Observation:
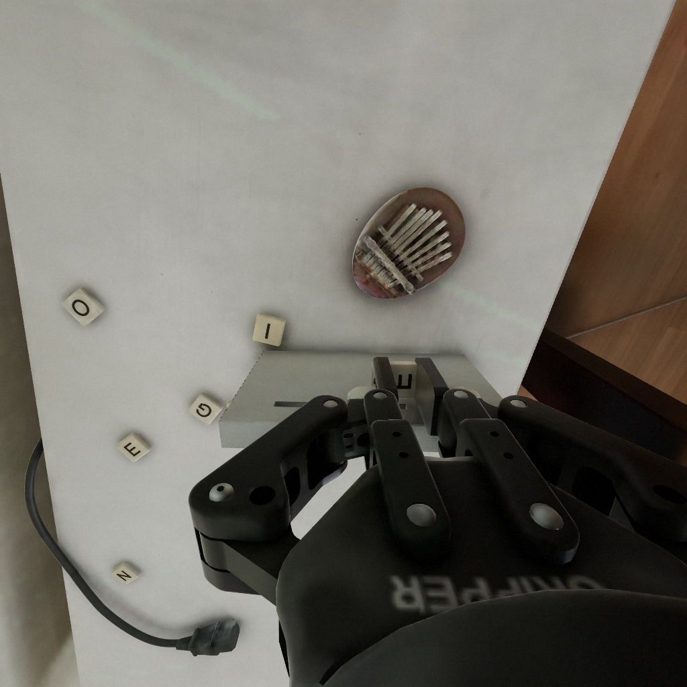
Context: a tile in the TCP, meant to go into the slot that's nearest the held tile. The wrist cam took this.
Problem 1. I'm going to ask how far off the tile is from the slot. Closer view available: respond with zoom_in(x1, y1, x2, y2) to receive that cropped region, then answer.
zoom_in(340, 320, 460, 440)
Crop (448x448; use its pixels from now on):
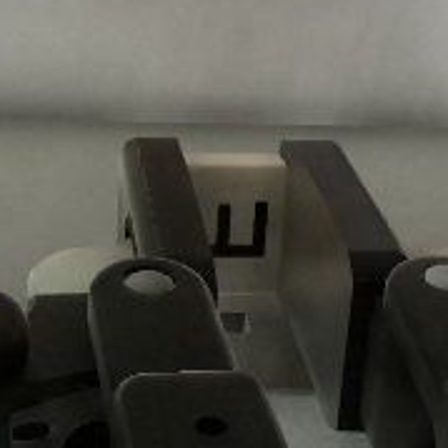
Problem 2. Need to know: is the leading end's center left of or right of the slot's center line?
Right
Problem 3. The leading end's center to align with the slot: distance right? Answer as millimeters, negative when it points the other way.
-5.2
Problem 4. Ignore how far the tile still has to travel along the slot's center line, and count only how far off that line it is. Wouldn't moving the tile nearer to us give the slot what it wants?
Yes
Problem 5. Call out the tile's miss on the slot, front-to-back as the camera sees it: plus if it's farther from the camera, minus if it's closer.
+3.9 mm
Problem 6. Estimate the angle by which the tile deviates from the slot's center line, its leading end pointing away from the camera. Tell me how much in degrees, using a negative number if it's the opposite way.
-1
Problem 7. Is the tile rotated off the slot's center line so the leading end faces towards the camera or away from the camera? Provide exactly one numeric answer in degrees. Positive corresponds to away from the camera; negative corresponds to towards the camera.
-1
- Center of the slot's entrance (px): (176, 321)
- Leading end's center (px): (217, 289)
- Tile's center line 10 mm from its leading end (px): (221, 222)
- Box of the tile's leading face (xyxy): [145, 280, 290, 297]
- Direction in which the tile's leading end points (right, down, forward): [0.00, 0.95, 0.33]
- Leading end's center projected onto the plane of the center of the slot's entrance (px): (215, 311)
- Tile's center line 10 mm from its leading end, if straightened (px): (222, 223)
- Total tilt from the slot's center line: 1°
